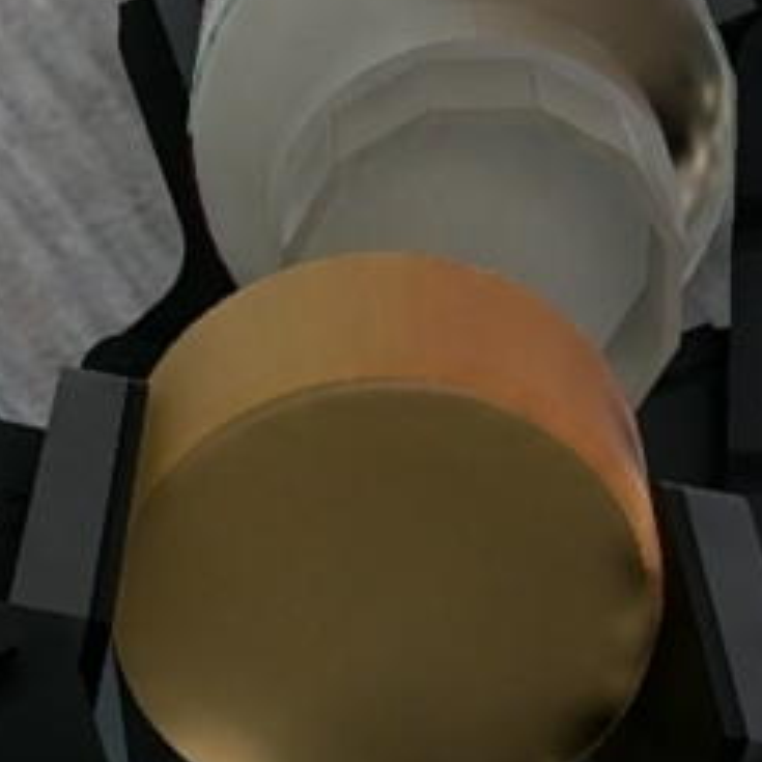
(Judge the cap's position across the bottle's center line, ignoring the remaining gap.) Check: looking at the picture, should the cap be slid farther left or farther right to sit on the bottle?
Farther right
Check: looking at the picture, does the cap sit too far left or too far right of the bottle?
Too far left
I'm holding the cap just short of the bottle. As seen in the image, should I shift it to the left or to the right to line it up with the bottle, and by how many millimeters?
To the right, 9.3 mm
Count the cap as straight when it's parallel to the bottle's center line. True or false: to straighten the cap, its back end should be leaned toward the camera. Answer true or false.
true
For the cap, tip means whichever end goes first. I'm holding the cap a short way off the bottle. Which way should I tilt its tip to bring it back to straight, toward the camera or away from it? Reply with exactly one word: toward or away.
away
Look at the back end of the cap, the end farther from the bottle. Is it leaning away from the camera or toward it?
Away
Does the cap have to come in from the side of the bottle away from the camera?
Yes
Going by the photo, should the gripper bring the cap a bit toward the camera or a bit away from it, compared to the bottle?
A bit toward the camera, 4.8 mm.
